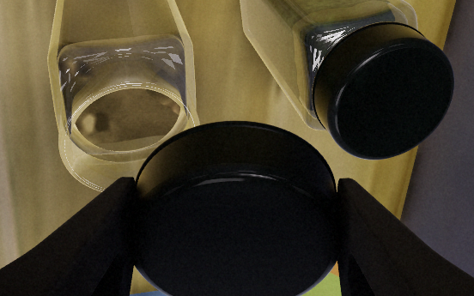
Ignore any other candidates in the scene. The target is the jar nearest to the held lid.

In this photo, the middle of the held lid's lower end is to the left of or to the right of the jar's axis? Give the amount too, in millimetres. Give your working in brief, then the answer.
Leading end at (235, 197), jar at (132, 141)
Gap along the axis ≈ 34.1 mm
Pushed straight on, it lands at (205, 113)
Its miss has a component of 77.4 px right
Scale that way ≈ 3.74 px/mm
Offset = 77.4 / 3.74 = 20.7 mm
=> right, 20.7 mm

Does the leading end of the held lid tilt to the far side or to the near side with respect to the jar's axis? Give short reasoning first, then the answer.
If it were straight, the held lid would be seen about 44° from end-on
It's seen about 48° from end-on
Its back end leans 48 - 44 = 4° to the far side, so its leading end points to the near side
=> near side

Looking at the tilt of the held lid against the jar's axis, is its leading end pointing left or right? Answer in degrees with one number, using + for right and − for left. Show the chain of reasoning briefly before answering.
Leading end at (235, 197)
10 mm back along its center line: (235, 236)
If it were straight, that would be at (247, 231)
The difference has a component of 12.8 px left
At about 5.0 px/mm, that's 12.8 / 5.0 = 2.6 mm
Its back end leans asin(2.6 / 10) = 15° that way, so its leading end points right
=> 15

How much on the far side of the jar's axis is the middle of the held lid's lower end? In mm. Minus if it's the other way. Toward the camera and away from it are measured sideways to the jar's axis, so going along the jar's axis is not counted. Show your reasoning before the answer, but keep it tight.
Leading end at (235, 197), jar at (132, 141)
Gap along the axis ≈ 34.1 mm
Pushed straight on, it lands at (205, 113)
Its miss has a component of 8.4 px to the near side
Scale that way ≈ 3.05 px/mm
Offset = 8.4 / 3.05 = 2.8 mm
=> -2.8

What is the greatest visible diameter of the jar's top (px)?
145 px

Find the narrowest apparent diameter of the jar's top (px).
116 px

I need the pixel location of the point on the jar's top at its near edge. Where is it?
(115, 81)

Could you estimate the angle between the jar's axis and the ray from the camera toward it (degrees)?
35°

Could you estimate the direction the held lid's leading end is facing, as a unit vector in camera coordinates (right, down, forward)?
[-0.02, -0.51, 0.86]

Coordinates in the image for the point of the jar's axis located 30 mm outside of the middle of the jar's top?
(141, 221)

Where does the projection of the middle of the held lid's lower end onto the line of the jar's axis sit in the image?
(143, 234)
